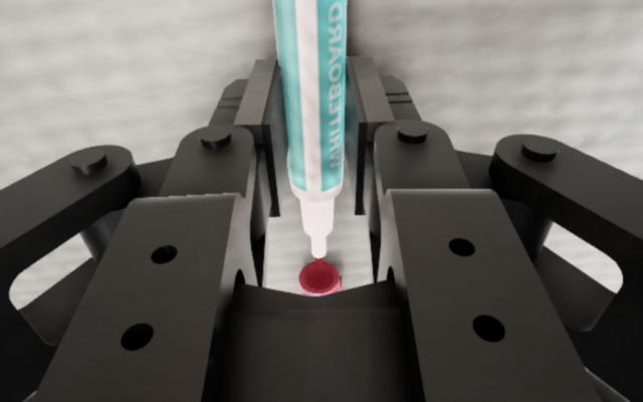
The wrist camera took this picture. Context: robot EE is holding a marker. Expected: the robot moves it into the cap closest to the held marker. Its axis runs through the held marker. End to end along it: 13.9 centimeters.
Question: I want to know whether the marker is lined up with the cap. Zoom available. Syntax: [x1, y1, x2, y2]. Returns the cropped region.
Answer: [260, 210, 370, 320]
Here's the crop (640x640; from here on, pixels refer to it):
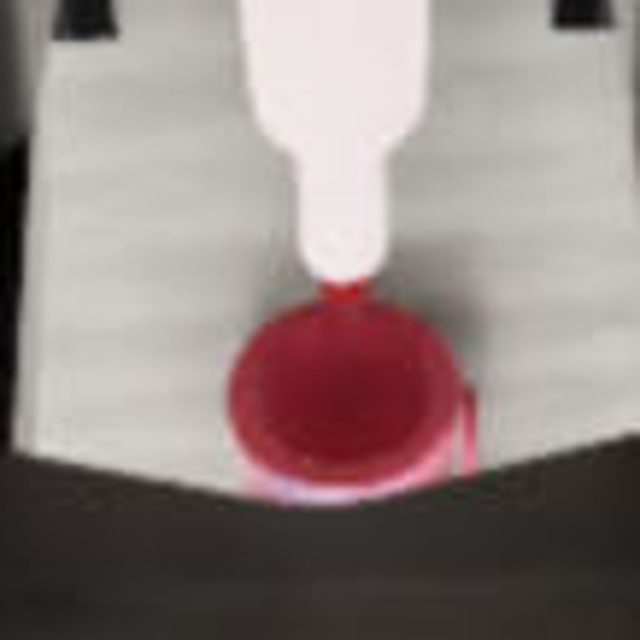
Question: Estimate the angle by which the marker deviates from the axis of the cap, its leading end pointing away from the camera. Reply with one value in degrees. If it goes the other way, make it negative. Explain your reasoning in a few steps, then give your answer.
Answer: If it were straight, the marker would be seen about 38° from end-on
It's seen about 38° from end-on
Its tail end leans 38 - 38 = 0°
So: 0
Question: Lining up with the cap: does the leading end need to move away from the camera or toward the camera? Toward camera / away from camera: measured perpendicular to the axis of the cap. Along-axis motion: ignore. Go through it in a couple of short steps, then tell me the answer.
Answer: Leading end at (345, 297), cap at (344, 387)
Gap along the axis ≈ 7.2 mm
Pushed straight in, it lands at (349, 366)
Its miss has a component of 20.6 px away from the camera
Scale that way ≈ 12.5 px/mm
Offset = 20.6 / 12.5 = 1.6 mm
So: toward
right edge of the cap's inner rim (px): (433, 382)
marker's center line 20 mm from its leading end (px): (337, 82)
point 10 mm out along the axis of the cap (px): (339, 291)
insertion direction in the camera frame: [0.03, 0.73, 0.68]
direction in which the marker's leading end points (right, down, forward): [0.02, 0.73, 0.69]
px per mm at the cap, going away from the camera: 12.6
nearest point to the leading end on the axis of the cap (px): (340, 318)
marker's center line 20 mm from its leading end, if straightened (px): (334, 80)
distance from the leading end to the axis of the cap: 1.7 mm
